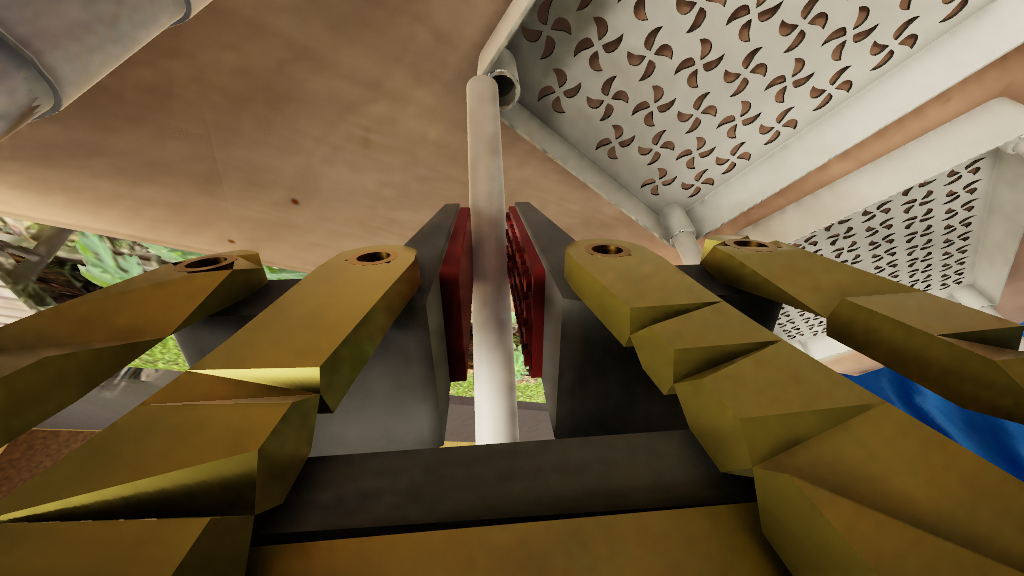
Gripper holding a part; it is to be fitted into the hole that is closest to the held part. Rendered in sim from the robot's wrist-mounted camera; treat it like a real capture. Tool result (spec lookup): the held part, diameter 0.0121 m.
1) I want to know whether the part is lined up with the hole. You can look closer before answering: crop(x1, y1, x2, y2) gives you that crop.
crop(370, 0, 560, 190)
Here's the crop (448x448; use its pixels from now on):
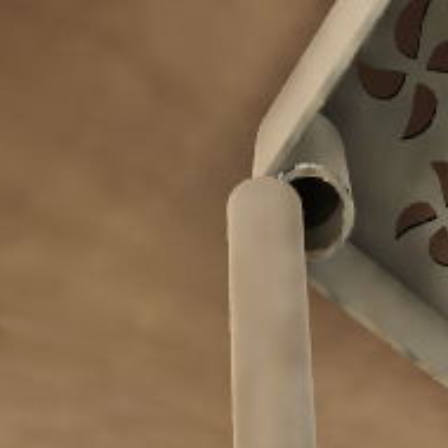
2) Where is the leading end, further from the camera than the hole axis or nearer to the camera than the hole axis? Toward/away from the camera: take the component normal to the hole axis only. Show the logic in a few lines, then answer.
Leading end at [264, 207], hole at [308, 216]
Gap along the axis ≈ 7.6 mm
Pushed straight in, it lands at [264, 187]
Its miss has a component of 30.8 px nearer to the camera
Scale that way ≈ 6.24 px/mm
Offset = 30.8 / 6.24 = 4.9 mm
So: nearer
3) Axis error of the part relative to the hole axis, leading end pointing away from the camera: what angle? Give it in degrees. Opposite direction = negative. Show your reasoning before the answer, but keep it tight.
If it were straight, the part would be seen about 23° from end-on
It's seen about 43° from end-on
Its rear end leans 43 - 23 = 20° further from the camera, so its leading end points nearer to the camera
So: -20
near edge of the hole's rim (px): [306, 177]
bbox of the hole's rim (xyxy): [273, 177, 343, 252]
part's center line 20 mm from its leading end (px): [269, 307]
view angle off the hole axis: 24°
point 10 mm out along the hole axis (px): [310, 243]
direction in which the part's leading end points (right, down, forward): [-0.06, -0.96, 0.29]
